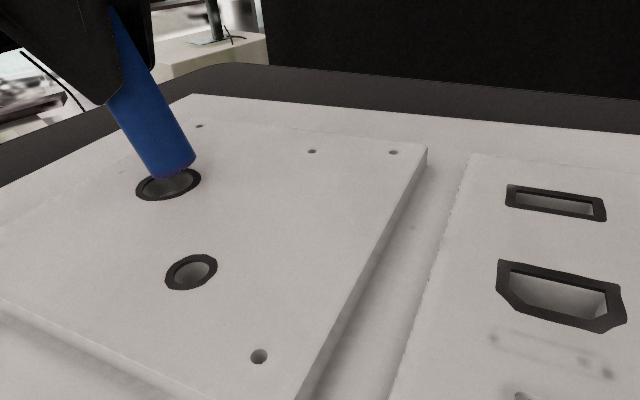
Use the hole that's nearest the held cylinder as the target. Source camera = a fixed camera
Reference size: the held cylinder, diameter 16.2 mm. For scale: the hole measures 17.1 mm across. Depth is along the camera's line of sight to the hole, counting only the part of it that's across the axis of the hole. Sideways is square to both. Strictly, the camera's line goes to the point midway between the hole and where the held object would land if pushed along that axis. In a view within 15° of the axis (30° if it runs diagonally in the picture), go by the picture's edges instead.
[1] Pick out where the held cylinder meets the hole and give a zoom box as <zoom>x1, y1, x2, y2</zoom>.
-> <zoom>90, 90, 260, 260</zoom>
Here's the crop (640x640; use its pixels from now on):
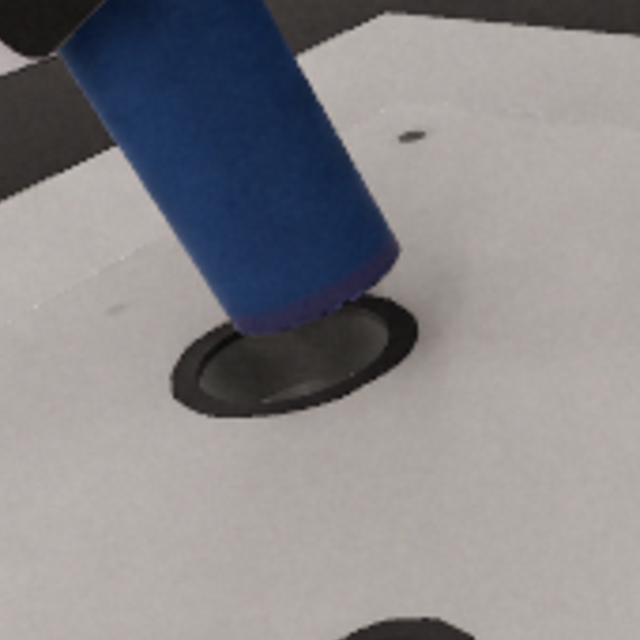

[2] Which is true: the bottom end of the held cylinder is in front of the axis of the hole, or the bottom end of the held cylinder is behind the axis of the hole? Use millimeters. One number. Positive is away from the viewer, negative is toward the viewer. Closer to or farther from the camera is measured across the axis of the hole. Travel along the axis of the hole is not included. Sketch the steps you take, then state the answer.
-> Lower end at [321, 290], hole at [294, 352]
Gap along the axis ≈ 5.2 mm
Pushed straight in, it lands at [336, 338]
Its miss has a component of 1.7 px away from the viewer
Scale that way ≈ 5.0 px/mm
Offset = 1.7 / 5.0 = 0.3 mm
So: 0.3

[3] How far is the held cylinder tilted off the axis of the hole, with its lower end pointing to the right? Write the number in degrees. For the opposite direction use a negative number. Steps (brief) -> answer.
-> Lower end at [321, 290]
20 mm back along its center line: [200, 88]
If it were straight, that would be at [255, 79]
The difference has a component of 54.7 px to the left
At about 12.67 px/mm, that's 54.7 / 12.67 = 4.3 mm
Its top leans asin(4.3 / 20) = 12° that way, so its lower end points to the right
So: 12

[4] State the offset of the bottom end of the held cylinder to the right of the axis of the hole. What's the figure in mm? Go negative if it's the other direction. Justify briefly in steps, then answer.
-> Lower end at [321, 290], hole at [294, 352]
Gap along the axis ≈ 5.2 mm
Pushed straight in, it lands at [336, 338]
Its miss has a component of 44.5 px to the right
Scale that way ≈ 11.45 px/mm
Offset = 44.5 / 11.45 = 3.9 mm
So: 3.9

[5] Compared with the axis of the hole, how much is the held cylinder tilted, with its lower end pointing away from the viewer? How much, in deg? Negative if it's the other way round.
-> -8

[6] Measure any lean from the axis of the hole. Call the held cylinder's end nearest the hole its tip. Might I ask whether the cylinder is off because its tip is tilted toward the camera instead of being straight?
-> Yes
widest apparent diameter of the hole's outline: 199 px
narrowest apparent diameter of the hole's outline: 86 px
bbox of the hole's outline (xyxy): [196, 305, 389, 403]
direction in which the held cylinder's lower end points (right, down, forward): [0.33, 0.81, 0.49]
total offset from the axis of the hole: 3.9 mm
